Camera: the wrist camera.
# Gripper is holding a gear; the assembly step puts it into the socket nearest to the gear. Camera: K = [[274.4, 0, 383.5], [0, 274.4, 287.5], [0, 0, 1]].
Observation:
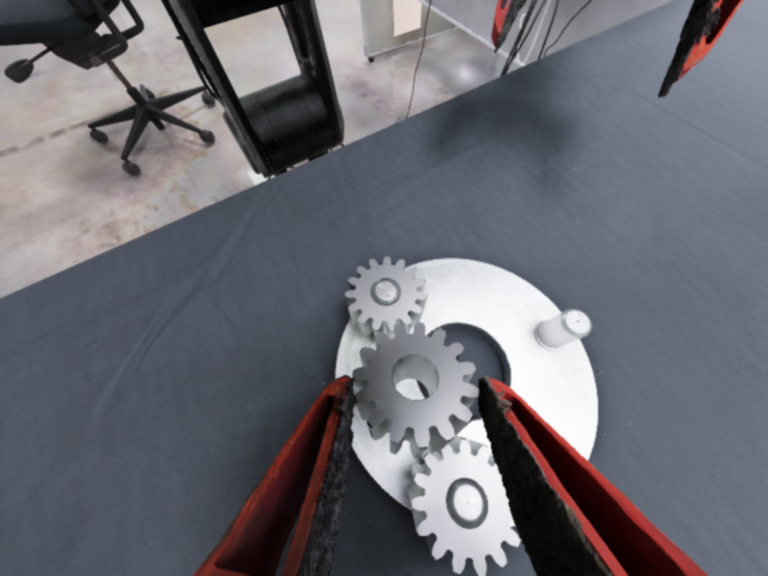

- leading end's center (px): [410, 397]
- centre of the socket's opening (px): [462, 368]
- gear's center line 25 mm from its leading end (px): [415, 376]
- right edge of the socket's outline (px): [510, 367]
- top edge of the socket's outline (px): [457, 322]
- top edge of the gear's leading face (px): [408, 349]
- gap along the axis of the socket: 32 mm
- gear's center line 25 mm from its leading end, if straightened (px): [415, 393]
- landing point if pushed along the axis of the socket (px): [406, 400]
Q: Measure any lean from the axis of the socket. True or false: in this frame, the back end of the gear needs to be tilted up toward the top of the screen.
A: False
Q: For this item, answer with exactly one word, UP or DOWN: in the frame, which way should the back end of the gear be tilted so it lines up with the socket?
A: DOWN
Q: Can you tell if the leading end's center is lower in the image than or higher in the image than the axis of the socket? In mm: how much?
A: lower, 16 mm
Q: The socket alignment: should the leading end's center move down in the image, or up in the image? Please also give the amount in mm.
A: up, 16 mm
